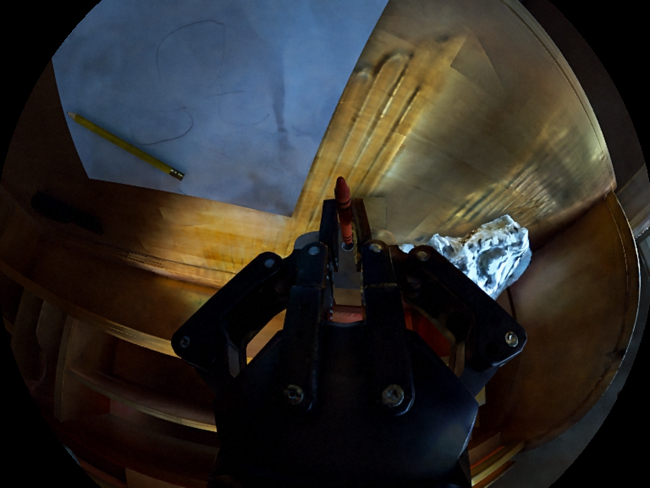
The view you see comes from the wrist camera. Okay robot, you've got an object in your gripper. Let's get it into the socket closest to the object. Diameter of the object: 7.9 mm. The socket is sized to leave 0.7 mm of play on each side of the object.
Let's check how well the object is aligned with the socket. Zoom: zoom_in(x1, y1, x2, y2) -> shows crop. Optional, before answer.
zoom_in(310, 180, 410, 280)
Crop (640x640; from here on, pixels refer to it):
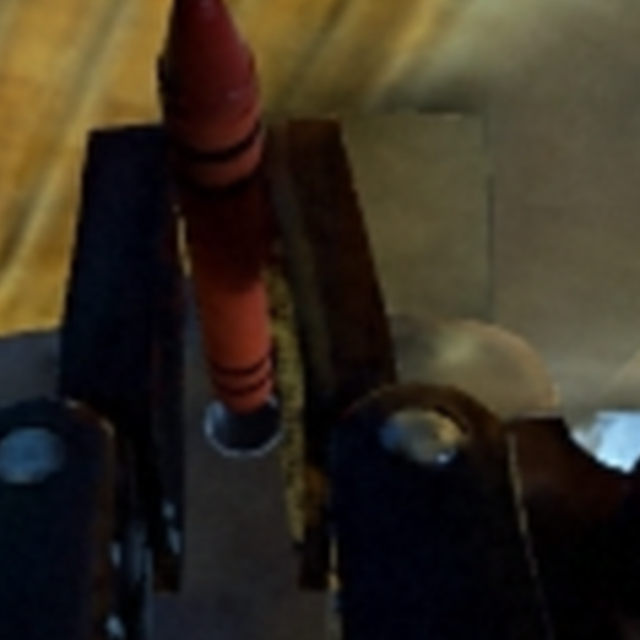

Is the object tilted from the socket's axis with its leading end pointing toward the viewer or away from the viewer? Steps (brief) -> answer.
If it were straight, the object would be seen about 34° from end-on
It's seen about 19° from end-on
Its back end leans 34 - 19 = 15° toward the viewer, so its leading end points away from the viewer
Answer: Away

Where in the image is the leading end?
(241, 384)

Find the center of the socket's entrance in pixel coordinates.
(244, 422)

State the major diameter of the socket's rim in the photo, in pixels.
72

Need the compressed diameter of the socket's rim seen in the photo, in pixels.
60

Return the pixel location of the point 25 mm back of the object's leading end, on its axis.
(233, 310)

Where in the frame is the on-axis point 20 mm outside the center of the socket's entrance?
(234, 332)

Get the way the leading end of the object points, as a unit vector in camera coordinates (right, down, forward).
[0.13, 0.30, 0.94]

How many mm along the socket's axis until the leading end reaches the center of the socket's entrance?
9.1 mm

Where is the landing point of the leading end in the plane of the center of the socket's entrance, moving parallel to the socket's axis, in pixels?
(245, 423)

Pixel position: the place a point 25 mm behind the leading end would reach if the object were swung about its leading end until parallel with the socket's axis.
(227, 259)
